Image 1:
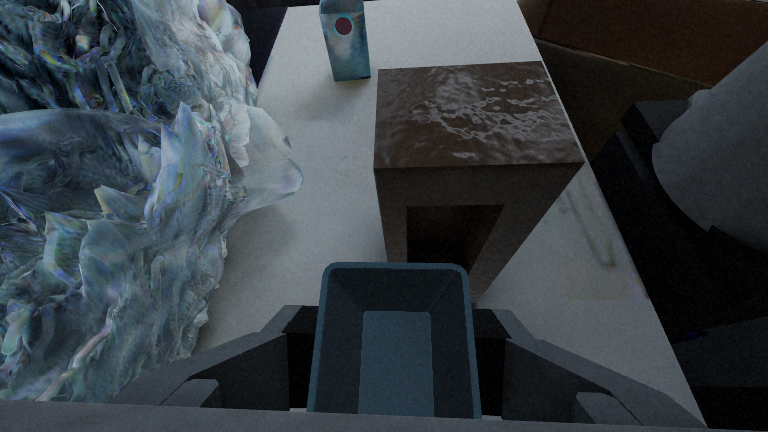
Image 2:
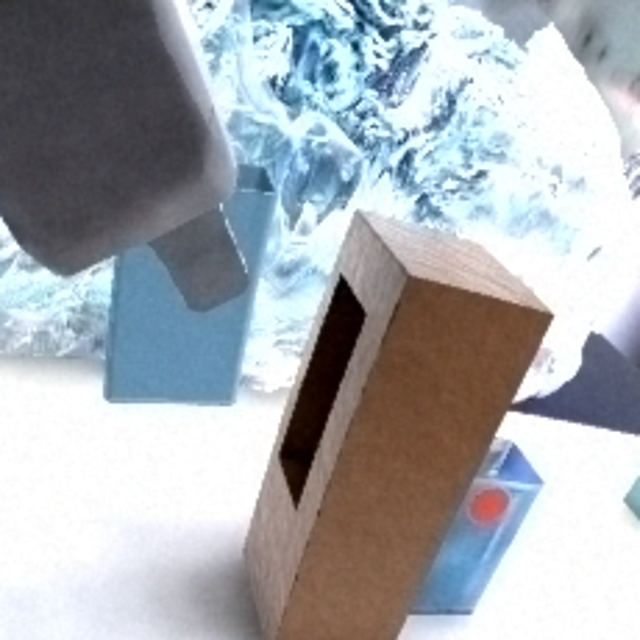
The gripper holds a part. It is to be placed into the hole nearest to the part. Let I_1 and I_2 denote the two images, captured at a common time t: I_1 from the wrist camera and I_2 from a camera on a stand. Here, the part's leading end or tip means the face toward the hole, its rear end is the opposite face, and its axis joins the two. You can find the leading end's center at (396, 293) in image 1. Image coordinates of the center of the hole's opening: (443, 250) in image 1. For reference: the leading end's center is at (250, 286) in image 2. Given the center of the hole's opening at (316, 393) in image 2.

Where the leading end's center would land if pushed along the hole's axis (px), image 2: (326, 301)
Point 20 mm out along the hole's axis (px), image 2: (253, 384)
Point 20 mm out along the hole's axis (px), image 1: (448, 298)

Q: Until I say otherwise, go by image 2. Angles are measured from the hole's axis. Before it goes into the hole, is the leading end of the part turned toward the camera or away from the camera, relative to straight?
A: toward
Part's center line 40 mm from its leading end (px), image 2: (118, 278)
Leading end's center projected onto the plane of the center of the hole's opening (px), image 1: (396, 224)
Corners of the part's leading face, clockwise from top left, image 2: (268, 166), (281, 195), (237, 407), (227, 361)
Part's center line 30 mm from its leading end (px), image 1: (395, 405)
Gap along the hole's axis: 0.025 m

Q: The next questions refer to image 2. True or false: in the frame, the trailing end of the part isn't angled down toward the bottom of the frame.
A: False

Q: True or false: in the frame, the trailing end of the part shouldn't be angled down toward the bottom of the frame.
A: True
